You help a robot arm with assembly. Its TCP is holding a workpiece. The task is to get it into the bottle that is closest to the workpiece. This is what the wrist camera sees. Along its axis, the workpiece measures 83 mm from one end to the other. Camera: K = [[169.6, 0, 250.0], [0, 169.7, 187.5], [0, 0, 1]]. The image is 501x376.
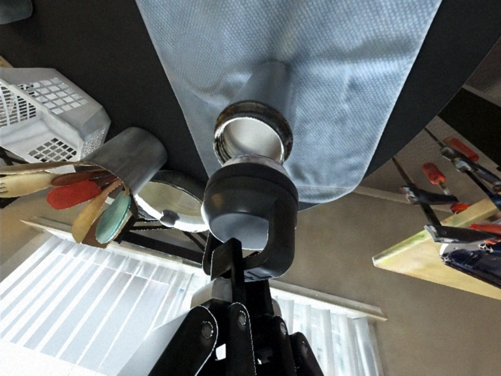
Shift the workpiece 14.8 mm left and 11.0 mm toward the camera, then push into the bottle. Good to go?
No. Tilt the workpiece's back end 5° left, pivoting on its leading end. Then make that move, and push it straight in.
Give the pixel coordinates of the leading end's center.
[253, 183]
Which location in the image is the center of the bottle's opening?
[247, 153]
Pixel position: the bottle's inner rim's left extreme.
[214, 141]
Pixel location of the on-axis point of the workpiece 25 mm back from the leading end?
[250, 204]
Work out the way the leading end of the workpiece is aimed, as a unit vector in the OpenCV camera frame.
[0.12, -0.73, 0.67]
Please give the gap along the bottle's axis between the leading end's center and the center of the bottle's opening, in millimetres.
26.7
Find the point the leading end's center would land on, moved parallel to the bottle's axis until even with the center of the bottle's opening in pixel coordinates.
[258, 165]
